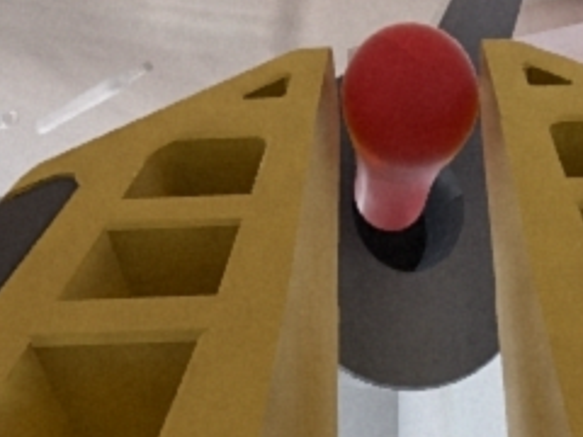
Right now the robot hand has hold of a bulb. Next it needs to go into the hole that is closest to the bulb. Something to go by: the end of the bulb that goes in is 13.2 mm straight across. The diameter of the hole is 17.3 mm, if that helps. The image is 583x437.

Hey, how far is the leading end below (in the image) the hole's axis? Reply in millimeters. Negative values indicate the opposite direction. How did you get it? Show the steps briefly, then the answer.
Leading end at (390, 192), hole at (408, 204)
Gap along the axis ≈ 5.0 mm
Pushed straight in, it lands at (383, 198)
Its miss has a component of 5.1 px up in the image
Scale that way ≈ 7.37 px/mm
Offset = 5.1 / 7.37 = 0.7 mm
Answer: -0.7

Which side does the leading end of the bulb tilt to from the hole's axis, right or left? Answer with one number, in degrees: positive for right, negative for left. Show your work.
Leading end at (390, 192)
30 mm back along its center line: (408, 104)
If it were straight, that would be at (441, 139)
The difference has a component of 31.3 px left
At about 8.49 px/mm, that's 31.3 / 8.49 = 3.7 mm
Its rear end leans asin(3.7 / 30) = 7° that way, so its leading end points right
Answer: 7

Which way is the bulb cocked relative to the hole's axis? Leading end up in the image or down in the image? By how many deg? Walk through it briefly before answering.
Leading end at (390, 192)
30 mm back along its center line: (408, 104)
If it were straight, that would be at (441, 139)
The difference has a component of 34.2 px up in the image
At about 9.14 px/mm, that's 34.2 / 9.14 = 3.7 mm
Its rear end leans asin(3.7 / 30) = 7° that way, so its leading end points down in the image
Answer: 7° down

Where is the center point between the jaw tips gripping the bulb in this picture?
(407, 66)

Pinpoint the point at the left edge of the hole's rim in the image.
(352, 202)
